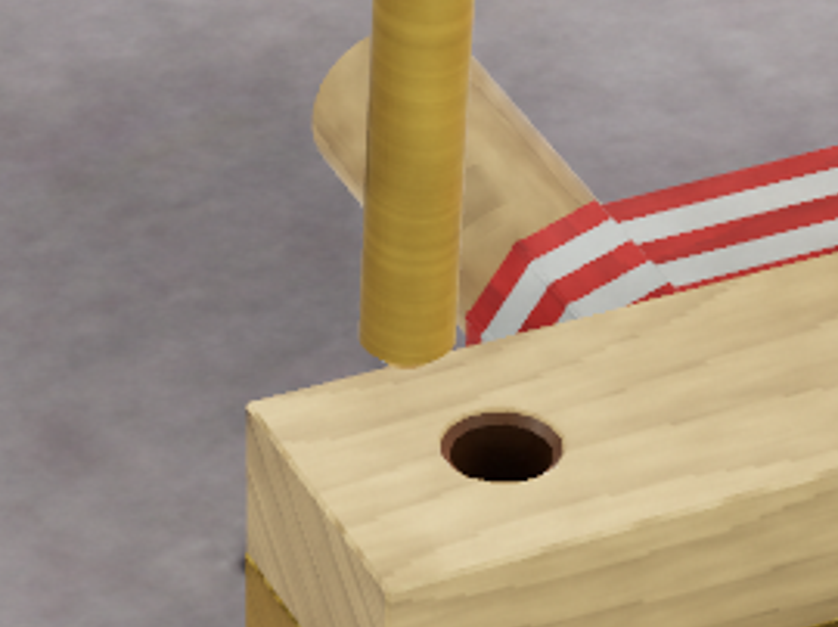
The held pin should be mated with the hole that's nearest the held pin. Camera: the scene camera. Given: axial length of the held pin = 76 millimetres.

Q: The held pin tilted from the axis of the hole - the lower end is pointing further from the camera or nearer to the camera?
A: Further
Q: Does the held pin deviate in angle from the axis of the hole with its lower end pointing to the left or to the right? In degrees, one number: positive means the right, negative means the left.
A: -2
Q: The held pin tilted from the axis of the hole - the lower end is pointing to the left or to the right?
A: Left
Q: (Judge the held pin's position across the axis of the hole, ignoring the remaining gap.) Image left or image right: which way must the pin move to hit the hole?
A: Image right
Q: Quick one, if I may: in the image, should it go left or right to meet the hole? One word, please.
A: right
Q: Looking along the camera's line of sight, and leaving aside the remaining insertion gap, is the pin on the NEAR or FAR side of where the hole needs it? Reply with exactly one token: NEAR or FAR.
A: NEAR
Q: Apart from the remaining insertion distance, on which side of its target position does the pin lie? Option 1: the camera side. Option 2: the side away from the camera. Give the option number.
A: 1
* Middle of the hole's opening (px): (501, 444)
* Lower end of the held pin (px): (406, 353)
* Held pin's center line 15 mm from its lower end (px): (415, 154)
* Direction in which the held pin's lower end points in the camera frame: [-0.01, 0.80, 0.59]
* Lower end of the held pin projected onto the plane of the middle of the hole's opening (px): (403, 495)
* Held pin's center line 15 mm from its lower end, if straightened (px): (409, 148)
